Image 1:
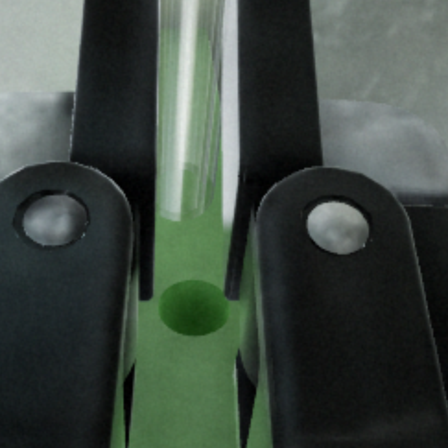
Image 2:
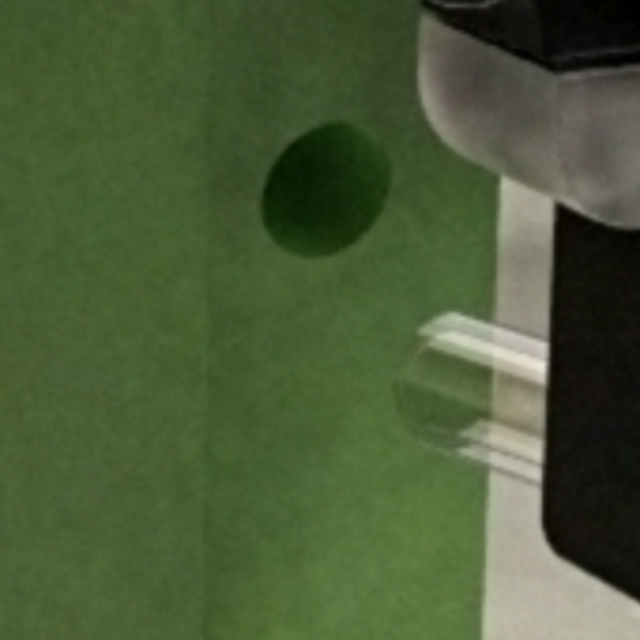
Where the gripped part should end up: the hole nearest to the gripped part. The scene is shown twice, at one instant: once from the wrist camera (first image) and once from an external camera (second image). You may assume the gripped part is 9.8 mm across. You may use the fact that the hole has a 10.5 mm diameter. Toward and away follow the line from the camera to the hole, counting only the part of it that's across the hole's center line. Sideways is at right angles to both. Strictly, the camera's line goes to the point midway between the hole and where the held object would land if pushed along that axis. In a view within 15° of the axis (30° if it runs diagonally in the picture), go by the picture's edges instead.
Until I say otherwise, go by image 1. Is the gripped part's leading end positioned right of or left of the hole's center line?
left

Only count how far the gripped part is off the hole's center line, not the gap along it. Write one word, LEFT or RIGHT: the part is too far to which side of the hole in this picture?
LEFT

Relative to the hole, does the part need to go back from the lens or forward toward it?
Forward toward the lens, 8.1 mm.

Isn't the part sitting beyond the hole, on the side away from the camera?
Yes

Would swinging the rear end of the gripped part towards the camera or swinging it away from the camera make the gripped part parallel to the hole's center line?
away

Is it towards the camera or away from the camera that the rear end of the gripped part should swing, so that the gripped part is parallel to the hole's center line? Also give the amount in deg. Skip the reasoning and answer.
away, 15.4 deg
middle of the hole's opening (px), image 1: (194, 307)
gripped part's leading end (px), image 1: (179, 191)
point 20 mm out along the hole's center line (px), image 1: (199, 208)
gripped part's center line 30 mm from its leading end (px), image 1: (187, 59)
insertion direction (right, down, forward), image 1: [-0.04, 0.76, 0.65]
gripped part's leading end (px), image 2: (452, 381)
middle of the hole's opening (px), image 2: (326, 190)
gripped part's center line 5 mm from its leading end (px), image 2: (489, 394)
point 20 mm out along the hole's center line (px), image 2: (468, 308)
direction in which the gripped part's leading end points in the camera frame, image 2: [-0.49, -0.22, 0.84]
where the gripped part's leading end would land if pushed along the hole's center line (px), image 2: (346, 291)
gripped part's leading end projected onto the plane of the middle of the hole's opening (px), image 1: (176, 264)

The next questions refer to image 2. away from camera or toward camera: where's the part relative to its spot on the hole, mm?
away from camera, 7.3 mm

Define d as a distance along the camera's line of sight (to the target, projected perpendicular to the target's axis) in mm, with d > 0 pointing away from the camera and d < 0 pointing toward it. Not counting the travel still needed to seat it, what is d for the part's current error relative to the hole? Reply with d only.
7.3
